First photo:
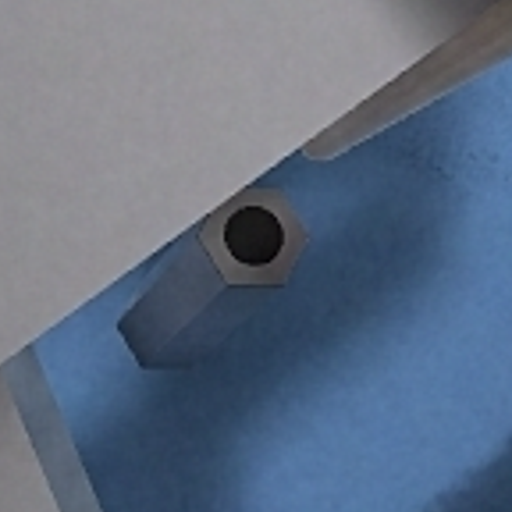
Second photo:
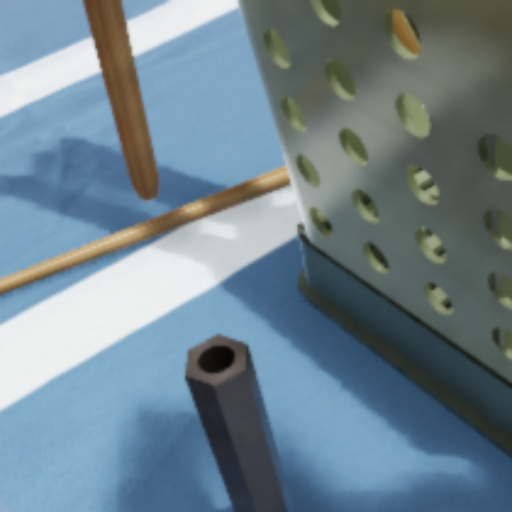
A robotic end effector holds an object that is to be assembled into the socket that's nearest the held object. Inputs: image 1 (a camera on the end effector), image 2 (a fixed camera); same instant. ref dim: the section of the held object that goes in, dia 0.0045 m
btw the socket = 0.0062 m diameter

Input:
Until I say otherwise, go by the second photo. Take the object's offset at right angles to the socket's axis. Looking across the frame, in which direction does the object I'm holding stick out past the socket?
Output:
To the left.
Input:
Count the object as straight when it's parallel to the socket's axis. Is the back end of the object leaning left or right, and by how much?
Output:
Right, 4°
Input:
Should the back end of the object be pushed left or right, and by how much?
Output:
Left, 4°
